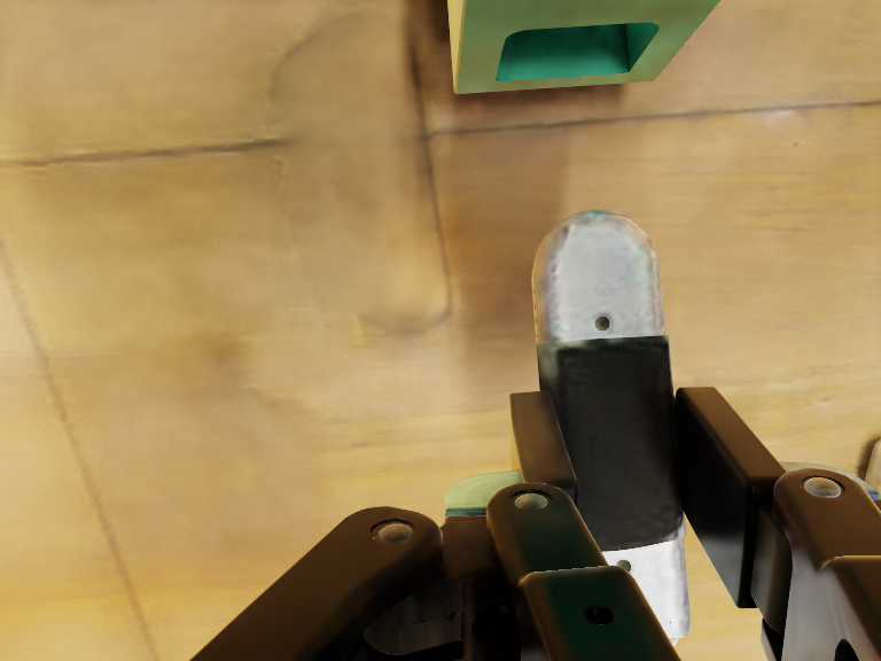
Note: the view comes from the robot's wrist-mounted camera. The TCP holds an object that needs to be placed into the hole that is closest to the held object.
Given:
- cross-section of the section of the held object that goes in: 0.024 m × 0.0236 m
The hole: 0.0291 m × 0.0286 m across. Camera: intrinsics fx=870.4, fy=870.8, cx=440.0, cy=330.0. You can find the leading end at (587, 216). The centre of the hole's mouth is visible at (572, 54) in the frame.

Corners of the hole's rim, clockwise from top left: (506, 31), (665, 20), (628, 73), (494, 82)
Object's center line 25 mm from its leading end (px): (598, 343)
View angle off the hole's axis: 71.7°
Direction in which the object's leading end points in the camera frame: [-0.08, -1.00, 0.03]
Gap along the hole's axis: 31.8 mm
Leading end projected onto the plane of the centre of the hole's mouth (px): (575, 58)
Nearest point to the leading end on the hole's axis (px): (585, 215)
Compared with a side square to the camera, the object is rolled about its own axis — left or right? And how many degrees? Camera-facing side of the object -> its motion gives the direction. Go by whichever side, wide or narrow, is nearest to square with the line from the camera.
Right, 5.3°
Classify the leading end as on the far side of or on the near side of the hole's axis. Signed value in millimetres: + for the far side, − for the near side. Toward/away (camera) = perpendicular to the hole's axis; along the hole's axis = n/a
2.6
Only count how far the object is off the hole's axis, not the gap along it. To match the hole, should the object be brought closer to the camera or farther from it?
Closer
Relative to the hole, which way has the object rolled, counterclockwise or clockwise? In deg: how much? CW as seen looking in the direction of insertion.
Counterclockwise, 5.8°
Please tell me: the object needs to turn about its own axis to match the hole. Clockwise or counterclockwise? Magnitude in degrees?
Clockwise, 5.8°
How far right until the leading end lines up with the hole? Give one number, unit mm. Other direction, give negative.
-0.4
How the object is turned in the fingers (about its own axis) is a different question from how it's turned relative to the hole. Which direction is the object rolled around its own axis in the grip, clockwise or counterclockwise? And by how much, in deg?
Counterclockwise, 4.9°
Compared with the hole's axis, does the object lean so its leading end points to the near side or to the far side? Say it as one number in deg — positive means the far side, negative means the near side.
0.3
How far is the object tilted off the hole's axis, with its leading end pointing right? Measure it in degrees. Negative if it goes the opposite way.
-0.6
